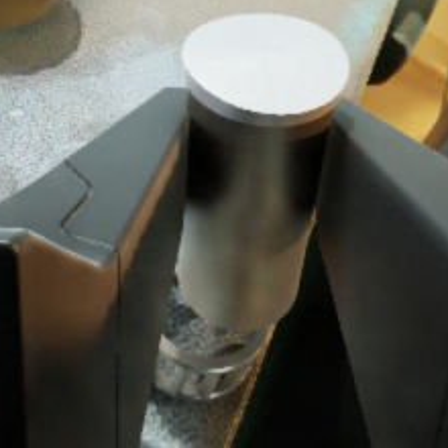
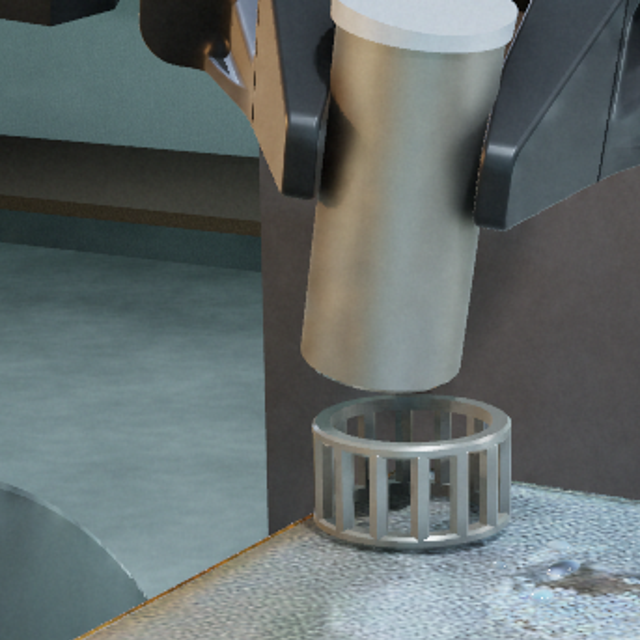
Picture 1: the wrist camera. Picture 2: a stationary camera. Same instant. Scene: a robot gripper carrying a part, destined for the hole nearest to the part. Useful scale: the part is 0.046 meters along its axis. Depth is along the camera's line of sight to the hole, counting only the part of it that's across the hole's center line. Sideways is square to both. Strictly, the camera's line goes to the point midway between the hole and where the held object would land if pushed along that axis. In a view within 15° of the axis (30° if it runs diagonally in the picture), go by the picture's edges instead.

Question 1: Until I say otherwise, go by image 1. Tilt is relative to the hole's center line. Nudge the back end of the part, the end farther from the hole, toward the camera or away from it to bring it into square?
Toward the camera
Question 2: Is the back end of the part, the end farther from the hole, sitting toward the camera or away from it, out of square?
Away from it
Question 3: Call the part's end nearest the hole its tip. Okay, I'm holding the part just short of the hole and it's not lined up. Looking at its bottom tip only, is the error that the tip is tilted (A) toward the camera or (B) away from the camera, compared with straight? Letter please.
A
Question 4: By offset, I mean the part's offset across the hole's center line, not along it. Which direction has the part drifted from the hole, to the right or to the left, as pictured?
It has drifted to the right.
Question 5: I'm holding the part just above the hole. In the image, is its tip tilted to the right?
Yes
